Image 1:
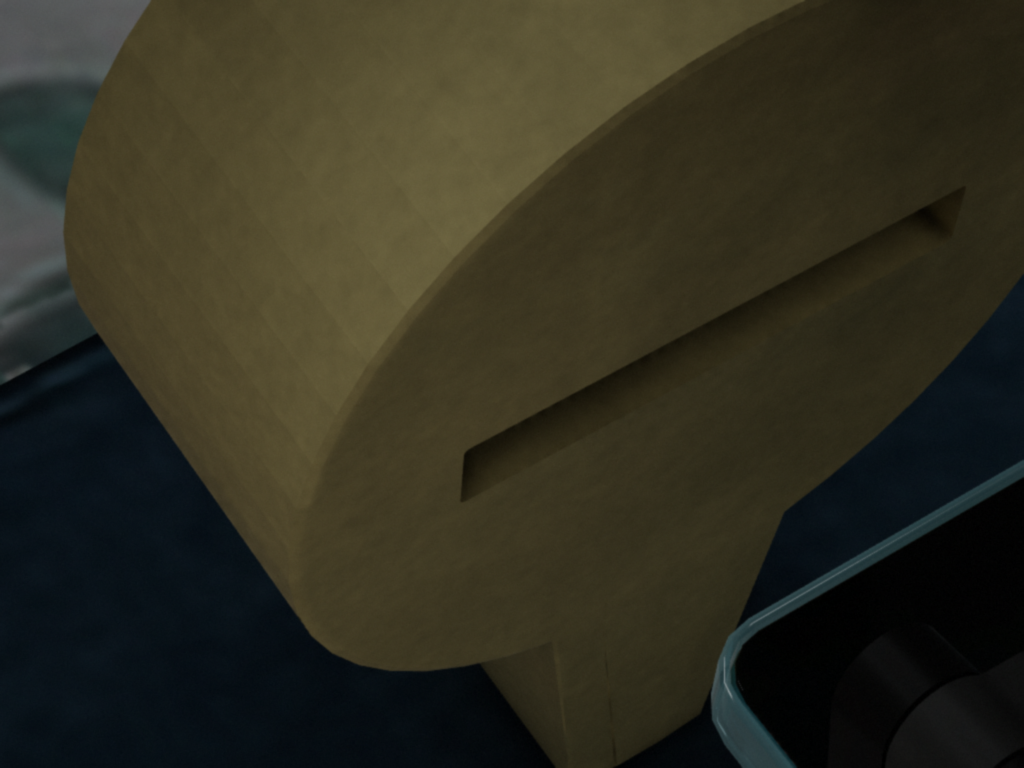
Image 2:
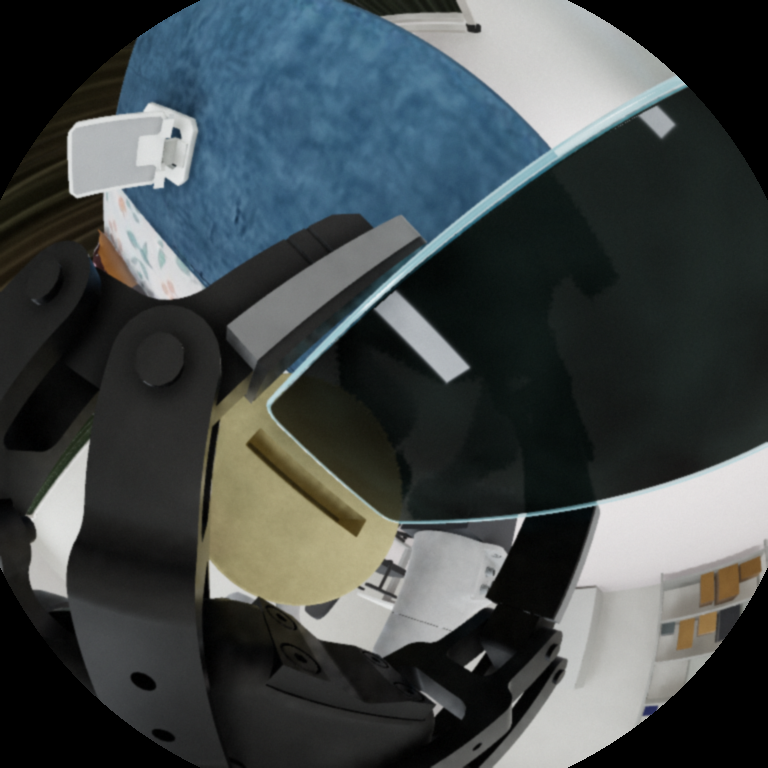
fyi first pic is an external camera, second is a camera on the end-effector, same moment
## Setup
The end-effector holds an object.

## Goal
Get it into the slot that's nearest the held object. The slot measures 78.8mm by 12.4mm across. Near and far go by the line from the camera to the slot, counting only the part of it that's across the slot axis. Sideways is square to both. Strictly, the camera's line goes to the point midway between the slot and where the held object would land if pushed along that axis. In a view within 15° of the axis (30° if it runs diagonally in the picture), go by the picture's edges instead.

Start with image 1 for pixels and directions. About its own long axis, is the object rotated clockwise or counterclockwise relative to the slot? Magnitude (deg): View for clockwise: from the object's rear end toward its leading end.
0.6° clockwise

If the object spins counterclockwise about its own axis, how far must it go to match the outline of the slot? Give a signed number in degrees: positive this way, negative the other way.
0.6

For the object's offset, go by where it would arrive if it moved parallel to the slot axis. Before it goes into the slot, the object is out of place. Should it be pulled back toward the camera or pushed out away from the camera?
Pulled back

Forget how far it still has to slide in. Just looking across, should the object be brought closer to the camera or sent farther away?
closer

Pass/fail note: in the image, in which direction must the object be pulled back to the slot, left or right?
Left

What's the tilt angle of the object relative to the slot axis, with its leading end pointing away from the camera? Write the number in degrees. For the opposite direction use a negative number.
0.7

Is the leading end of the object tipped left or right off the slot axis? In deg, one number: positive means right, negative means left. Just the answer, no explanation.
-0.7
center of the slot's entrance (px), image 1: (718, 340)
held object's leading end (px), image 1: (929, 528)
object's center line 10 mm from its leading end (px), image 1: (979, 587)
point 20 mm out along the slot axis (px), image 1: (811, 453)
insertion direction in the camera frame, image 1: [-0.55, -0.71, 0.43]
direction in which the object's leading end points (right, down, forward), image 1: [-0.56, -0.70, 0.45]
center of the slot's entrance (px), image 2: (309, 487)
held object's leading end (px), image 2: (334, 464)
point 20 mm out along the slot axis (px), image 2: (327, 484)
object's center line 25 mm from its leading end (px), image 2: (368, 455)
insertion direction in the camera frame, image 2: [-0.62, 0.35, 0.70]
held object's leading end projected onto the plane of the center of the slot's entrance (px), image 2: (302, 472)
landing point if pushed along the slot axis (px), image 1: (763, 330)

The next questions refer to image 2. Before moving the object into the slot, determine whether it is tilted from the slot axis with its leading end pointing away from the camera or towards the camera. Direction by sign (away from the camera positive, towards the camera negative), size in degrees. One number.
0.9

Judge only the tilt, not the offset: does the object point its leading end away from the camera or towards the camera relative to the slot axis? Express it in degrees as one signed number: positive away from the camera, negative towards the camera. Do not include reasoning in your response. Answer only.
0.9

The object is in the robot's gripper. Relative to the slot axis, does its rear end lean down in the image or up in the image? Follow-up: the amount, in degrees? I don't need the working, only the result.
0.3° down

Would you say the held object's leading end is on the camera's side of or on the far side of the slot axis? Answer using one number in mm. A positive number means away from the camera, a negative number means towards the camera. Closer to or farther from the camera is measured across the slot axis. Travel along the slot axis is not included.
-2.3

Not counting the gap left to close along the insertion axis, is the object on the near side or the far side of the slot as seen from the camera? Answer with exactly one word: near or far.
near
